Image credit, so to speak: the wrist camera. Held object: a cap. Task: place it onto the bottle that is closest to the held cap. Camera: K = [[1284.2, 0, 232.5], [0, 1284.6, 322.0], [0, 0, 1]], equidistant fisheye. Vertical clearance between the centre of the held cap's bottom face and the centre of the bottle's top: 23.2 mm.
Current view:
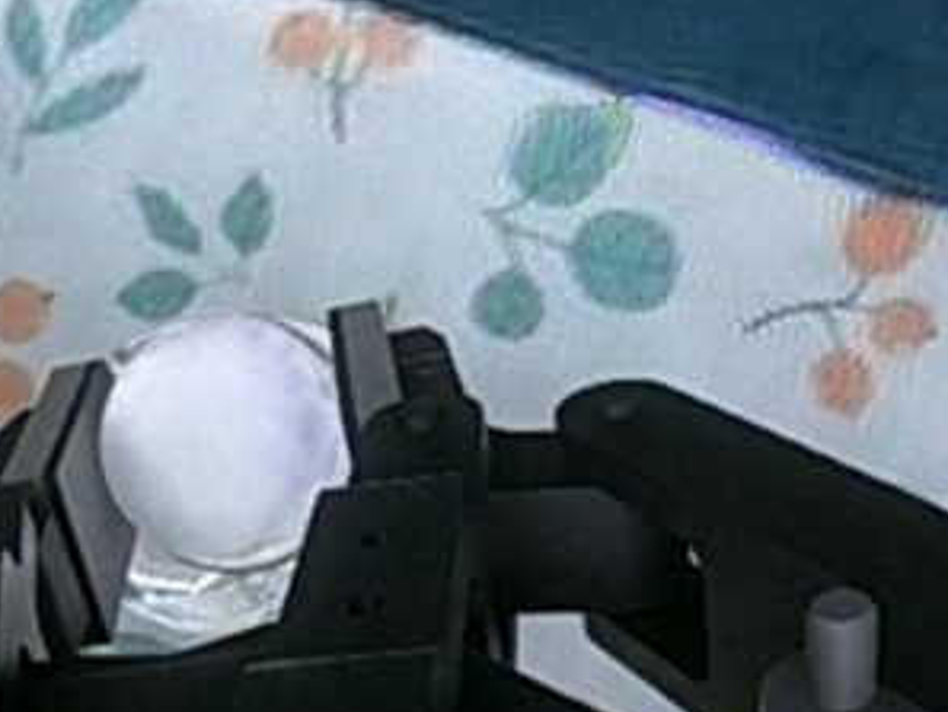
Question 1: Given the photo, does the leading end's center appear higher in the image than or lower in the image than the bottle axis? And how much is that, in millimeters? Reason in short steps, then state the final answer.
Leading end at (238, 453), bottle at (174, 510)
Gap along the axis ≈ 23.2 mm
Pushed straight on, it lands at (257, 436)
Its miss has a component of 75.5 px up in the image
Scale that way ≈ 6.7 px/mm
Offset = 75.5 / 6.7 = 11.3 mm
Final answer: 11.3 mm higher
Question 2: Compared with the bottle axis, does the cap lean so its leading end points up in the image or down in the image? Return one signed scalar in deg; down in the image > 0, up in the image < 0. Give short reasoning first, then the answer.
Leading end at (238, 453)
10 mm back along its center line: (225, 440)
If it were straight, that would be at (229, 462)
The difference has a component of 21.6 px up in the image
At about 8.17 px/mm, that's 21.6 / 8.17 = 2.6 mm
Its rear end leans asin(2.6 / 10) = 15° that way, so its leading end points down in the image
Final answer: 15
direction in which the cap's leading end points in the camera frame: [0.17, 0.26, 0.95]
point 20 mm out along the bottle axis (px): (149, 533)
